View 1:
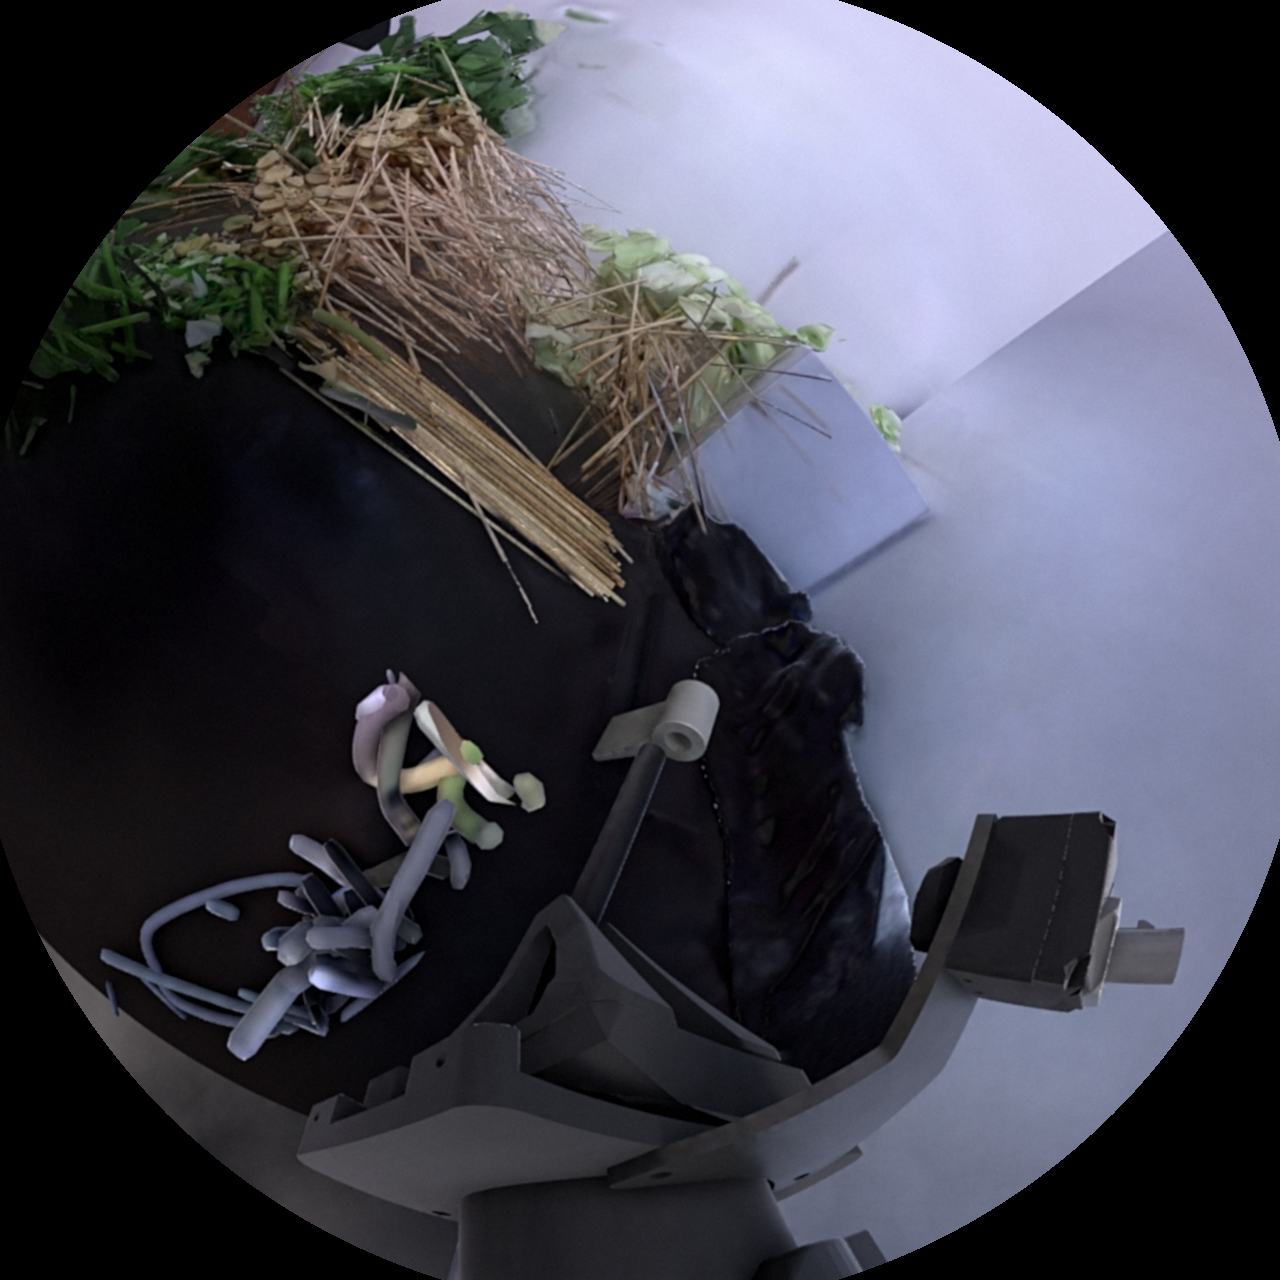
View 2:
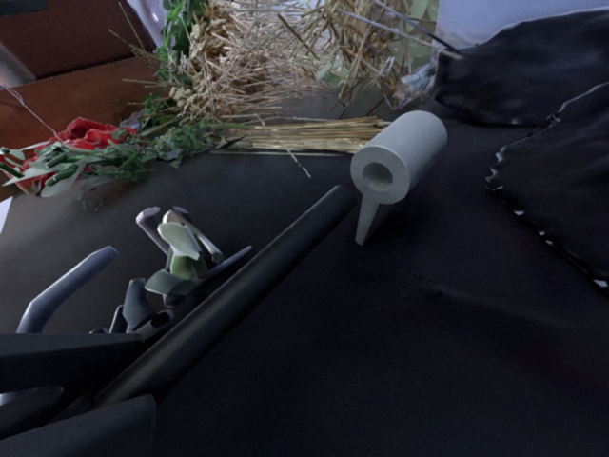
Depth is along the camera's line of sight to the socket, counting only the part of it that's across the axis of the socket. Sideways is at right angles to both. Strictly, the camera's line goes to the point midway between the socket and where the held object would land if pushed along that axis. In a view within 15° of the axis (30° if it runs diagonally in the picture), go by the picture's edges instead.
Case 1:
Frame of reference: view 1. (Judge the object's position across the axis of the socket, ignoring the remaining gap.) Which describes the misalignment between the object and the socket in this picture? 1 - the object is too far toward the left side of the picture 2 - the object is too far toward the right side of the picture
1
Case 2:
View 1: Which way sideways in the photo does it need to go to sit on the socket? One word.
right
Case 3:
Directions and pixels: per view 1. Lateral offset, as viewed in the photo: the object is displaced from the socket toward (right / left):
Left
